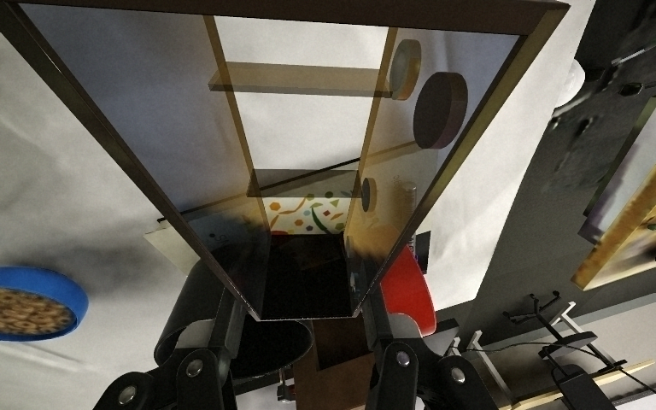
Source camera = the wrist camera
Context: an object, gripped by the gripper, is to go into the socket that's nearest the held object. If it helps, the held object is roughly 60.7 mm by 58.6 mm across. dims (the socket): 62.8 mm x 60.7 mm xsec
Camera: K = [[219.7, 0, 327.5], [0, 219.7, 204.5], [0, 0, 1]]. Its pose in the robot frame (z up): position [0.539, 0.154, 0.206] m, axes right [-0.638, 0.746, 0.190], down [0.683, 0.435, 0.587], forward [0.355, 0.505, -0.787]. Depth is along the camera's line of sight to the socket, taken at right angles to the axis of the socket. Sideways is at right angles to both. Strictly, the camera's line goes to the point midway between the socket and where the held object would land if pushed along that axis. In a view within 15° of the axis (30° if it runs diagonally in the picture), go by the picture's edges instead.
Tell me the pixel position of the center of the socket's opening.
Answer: (338, 330)

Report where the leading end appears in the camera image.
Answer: (307, 272)

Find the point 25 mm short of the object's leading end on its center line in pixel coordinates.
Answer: (307, 256)

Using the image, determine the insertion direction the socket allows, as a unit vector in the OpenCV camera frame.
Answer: [0.22, 0.76, 0.62]

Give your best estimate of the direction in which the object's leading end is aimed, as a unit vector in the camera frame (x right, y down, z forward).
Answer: [-0.06, 0.63, 0.78]

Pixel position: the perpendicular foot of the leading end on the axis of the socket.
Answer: (305, 258)

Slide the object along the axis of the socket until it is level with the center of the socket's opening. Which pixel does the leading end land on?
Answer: (341, 342)

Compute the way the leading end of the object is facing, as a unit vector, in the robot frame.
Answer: [0.74, 0.62, -0.25]

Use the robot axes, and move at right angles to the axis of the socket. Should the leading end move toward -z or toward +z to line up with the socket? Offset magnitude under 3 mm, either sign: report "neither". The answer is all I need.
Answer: -z

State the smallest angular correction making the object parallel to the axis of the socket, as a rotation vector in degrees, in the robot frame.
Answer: [12, -9, 13]

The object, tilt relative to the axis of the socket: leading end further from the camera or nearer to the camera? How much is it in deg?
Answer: further, 17.7°

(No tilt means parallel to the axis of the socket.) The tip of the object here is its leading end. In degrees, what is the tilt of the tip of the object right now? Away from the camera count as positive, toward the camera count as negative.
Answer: +17.7°

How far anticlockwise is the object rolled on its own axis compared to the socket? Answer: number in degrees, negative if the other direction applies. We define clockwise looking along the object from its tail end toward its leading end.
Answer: -10.9

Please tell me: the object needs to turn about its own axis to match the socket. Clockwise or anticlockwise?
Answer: anticlockwise

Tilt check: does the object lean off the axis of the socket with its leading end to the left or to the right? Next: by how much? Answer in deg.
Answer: left, 9.2°

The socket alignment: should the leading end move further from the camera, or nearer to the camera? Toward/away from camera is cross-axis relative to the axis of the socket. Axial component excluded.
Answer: further

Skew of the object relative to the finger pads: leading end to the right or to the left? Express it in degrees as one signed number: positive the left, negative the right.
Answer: -0.2
